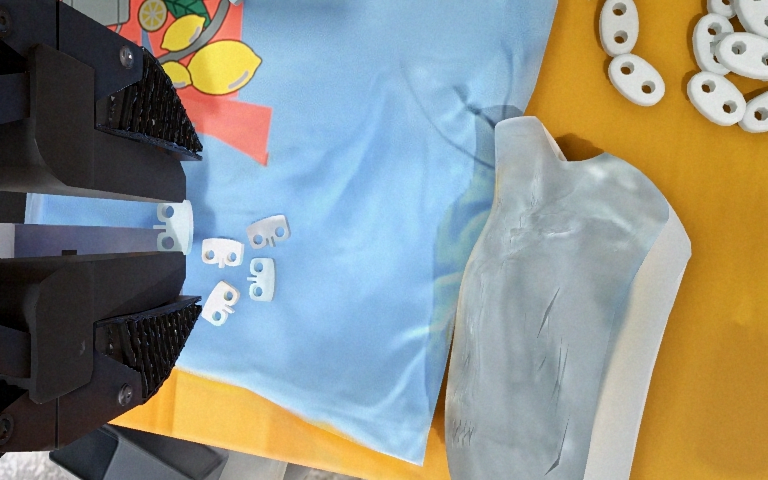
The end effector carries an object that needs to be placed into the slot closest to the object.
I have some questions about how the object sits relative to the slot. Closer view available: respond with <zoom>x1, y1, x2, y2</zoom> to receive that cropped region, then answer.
<zoom>0, 70, 310, 380</zoom>
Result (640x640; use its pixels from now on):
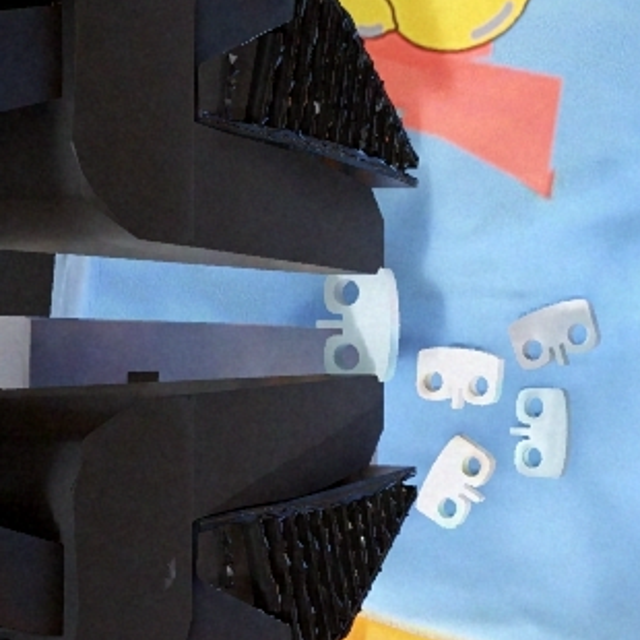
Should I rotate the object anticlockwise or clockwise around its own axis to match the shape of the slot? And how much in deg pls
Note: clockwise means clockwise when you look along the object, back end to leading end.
clockwise, 1 degree
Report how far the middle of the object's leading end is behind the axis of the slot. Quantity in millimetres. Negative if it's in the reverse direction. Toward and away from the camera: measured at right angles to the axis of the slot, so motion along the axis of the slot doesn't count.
8.5
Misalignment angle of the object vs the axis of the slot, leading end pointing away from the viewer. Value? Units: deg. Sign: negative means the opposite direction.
-6
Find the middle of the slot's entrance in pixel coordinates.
(141, 439)
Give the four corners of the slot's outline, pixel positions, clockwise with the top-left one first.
(127, 371), (158, 371), (156, 505), (124, 510)
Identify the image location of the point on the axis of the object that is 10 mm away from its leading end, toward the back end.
(381, 324)
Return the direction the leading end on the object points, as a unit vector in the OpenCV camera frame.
[-0.99, -0.01, 0.11]
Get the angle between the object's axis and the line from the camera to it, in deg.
63 degrees
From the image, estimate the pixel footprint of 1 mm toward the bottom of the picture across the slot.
6.4
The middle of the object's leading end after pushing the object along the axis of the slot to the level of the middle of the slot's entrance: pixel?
(186, 321)
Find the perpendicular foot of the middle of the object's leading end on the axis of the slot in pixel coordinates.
(282, 446)
